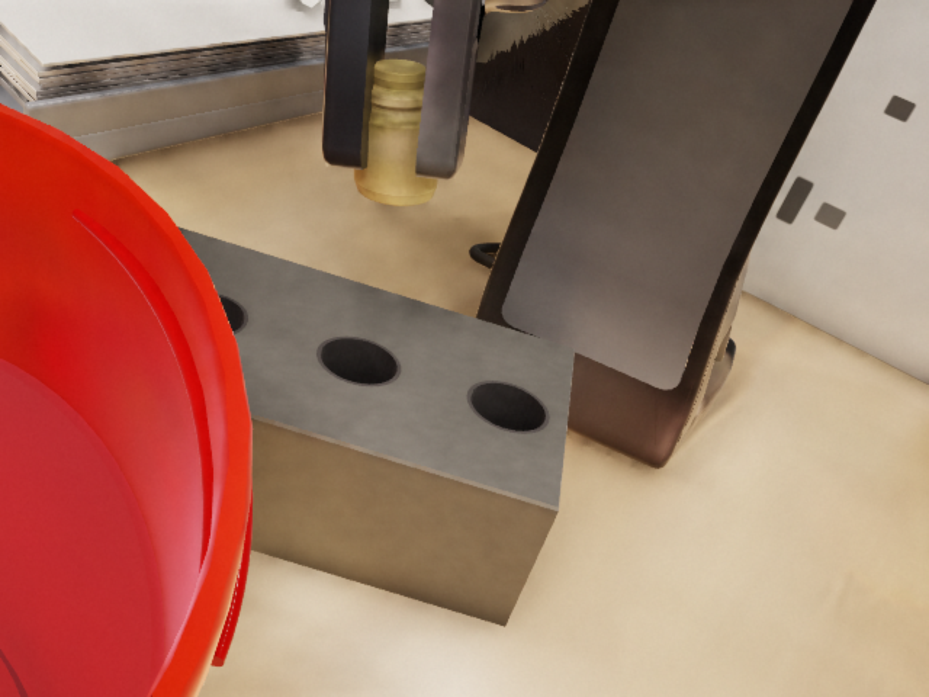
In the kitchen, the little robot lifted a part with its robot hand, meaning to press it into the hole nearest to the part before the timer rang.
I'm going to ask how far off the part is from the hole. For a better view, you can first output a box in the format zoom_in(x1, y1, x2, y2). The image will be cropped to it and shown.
zoom_in(100, 0, 560, 460)
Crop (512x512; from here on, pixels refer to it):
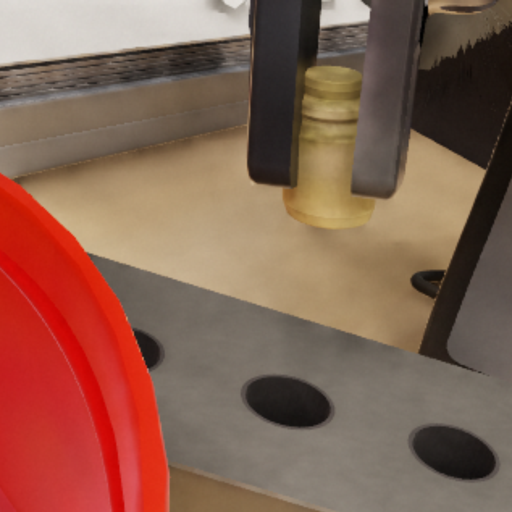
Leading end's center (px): (328, 214)
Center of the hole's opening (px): (288, 401)
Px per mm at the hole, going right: 5.7
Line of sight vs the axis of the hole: 52°
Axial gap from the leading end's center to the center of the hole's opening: 35.6 mm
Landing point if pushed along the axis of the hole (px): (288, 389)
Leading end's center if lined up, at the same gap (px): (329, 224)
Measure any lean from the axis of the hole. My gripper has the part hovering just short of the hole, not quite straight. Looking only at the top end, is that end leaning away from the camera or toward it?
Away from the camera.
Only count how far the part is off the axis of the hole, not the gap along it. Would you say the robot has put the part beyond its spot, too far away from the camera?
Yes
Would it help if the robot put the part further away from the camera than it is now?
No
